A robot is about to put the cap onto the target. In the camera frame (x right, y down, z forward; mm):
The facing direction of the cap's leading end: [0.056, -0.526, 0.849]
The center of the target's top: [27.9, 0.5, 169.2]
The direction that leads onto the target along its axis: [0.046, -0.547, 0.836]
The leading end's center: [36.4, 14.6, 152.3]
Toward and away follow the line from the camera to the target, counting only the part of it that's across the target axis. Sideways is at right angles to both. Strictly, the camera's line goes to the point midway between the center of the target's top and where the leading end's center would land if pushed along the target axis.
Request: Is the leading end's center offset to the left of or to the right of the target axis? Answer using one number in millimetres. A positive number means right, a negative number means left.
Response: 8
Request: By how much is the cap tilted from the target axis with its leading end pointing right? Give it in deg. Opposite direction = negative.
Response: 0
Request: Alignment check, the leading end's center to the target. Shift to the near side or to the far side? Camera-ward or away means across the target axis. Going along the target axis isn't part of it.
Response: near side
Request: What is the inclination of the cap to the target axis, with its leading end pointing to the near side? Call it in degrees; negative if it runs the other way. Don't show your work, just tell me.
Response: -2
